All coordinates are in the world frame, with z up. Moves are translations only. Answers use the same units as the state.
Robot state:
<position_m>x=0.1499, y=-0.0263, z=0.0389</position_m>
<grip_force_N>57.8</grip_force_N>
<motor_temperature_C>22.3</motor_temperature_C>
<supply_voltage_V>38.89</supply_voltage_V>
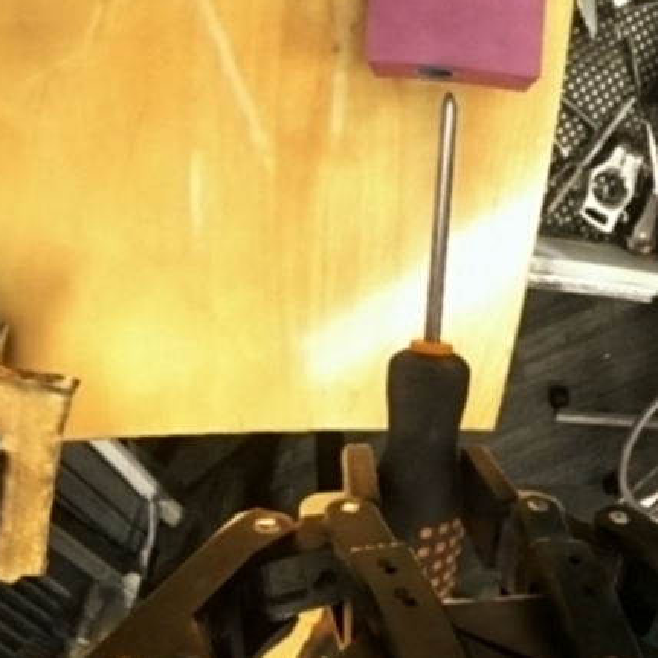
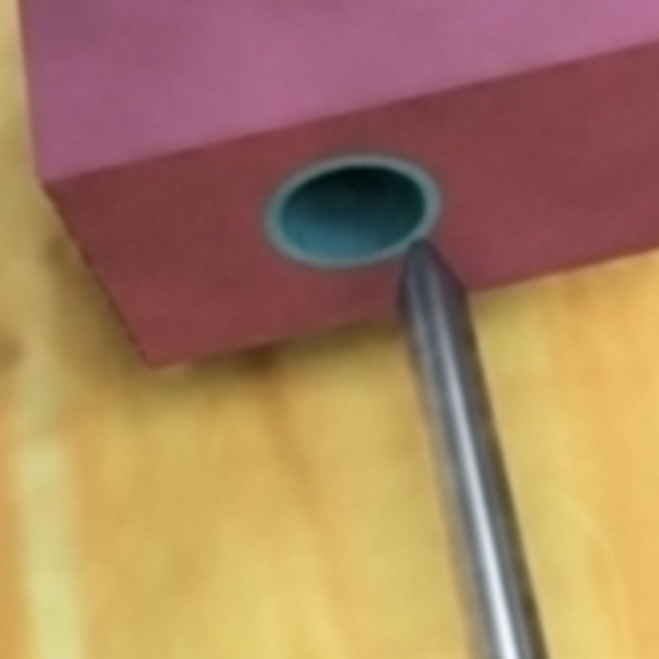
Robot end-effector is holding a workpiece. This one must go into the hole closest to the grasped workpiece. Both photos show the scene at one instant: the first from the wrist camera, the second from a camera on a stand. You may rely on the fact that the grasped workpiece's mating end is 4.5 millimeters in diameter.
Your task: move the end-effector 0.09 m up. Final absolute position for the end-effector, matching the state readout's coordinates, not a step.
x=0.1499, y=-0.0263, z=0.1289
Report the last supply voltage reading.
38.89 V
